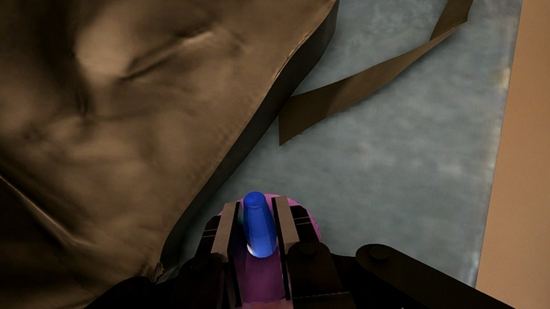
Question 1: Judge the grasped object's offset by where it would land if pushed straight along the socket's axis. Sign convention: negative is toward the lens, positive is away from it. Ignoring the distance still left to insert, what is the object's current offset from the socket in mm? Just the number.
-4
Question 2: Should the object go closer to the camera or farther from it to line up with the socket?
Farther
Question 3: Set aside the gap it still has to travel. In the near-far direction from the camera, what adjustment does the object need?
Move it farther from the camera.
